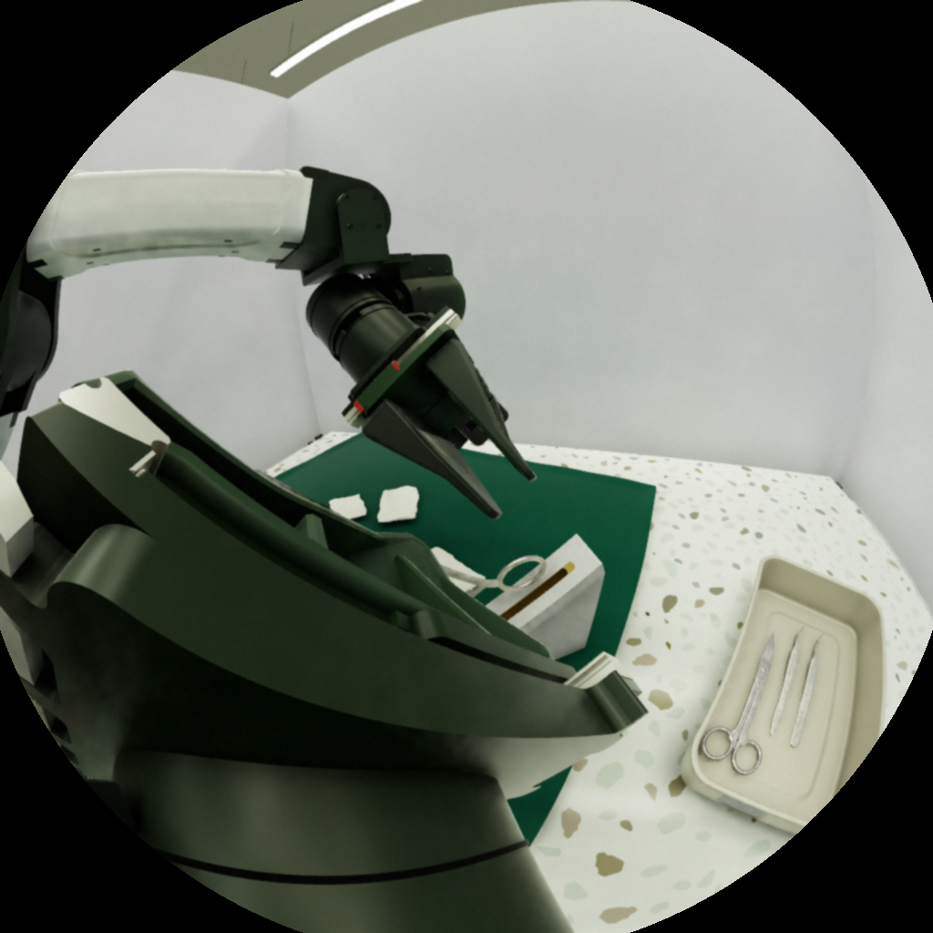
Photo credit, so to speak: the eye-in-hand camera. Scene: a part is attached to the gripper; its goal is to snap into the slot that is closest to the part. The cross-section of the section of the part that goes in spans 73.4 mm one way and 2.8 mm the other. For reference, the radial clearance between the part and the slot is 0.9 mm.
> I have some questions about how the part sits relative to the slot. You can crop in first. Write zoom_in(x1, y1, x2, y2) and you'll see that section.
zoom_in(410, 480, 610, 680)
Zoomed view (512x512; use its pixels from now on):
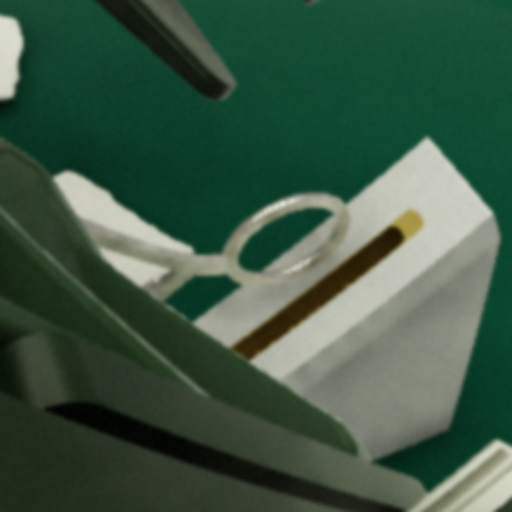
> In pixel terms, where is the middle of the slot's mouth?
(259,339)
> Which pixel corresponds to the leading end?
(233,329)
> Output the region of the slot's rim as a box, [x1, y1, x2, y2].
[120, 222, 407, 440]
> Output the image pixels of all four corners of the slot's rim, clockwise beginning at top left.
(120,424), (394,222), (407,238), (130,440)
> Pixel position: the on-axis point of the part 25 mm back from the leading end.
(166,300)
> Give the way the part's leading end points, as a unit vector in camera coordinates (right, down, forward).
[0.58, 0.53, 0.61]
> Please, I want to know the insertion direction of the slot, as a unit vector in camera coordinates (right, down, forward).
[0.41, 0.41, 0.81]
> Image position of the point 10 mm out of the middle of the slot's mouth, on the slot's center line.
(245,338)
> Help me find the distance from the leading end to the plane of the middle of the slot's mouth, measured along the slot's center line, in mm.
1.9 mm
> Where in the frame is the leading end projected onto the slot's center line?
(257,339)
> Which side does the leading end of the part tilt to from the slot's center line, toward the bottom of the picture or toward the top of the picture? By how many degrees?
down, 10°
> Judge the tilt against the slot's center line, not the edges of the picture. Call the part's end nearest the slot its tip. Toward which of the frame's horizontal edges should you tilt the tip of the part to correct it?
Toward the top edge
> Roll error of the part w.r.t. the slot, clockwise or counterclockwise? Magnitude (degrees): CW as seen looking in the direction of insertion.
counterclockwise, 1°
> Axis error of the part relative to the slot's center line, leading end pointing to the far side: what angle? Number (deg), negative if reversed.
-14
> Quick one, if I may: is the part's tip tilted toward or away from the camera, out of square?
Toward
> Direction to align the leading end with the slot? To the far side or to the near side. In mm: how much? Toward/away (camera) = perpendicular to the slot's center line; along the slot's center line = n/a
near side, 5.6 mm
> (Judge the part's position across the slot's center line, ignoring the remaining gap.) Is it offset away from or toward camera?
Away
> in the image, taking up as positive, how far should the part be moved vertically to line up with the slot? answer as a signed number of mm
-1.6 mm
